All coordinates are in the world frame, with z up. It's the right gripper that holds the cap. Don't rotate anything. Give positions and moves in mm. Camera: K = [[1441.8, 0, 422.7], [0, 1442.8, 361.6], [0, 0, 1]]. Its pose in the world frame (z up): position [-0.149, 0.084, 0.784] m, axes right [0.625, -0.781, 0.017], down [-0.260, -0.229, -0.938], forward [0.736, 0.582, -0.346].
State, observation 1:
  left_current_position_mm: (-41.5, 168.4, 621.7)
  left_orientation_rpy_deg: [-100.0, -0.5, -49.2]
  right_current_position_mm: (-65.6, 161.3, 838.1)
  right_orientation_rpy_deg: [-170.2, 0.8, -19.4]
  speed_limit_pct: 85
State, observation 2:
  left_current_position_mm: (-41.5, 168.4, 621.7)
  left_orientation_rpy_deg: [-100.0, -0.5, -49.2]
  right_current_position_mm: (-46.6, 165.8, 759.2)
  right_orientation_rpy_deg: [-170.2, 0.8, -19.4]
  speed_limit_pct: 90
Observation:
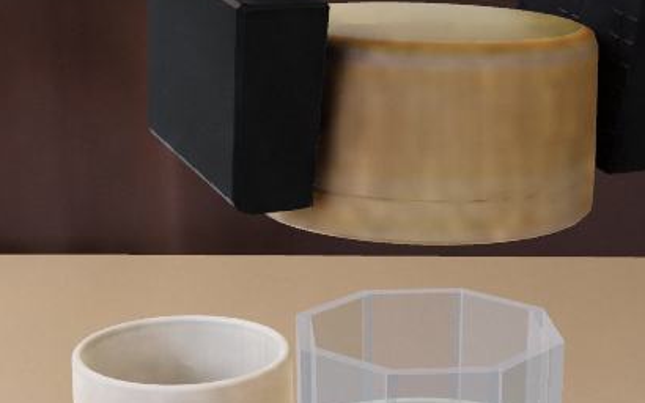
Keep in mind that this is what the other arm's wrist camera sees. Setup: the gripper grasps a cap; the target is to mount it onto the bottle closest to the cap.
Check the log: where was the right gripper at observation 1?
(-65.6, 161.3, 838.1)
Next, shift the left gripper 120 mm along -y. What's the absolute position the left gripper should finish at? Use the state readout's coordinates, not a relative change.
(-41.5, 48.4, 621.7)
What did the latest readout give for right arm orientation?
[-170.2, 0.8, -19.4]
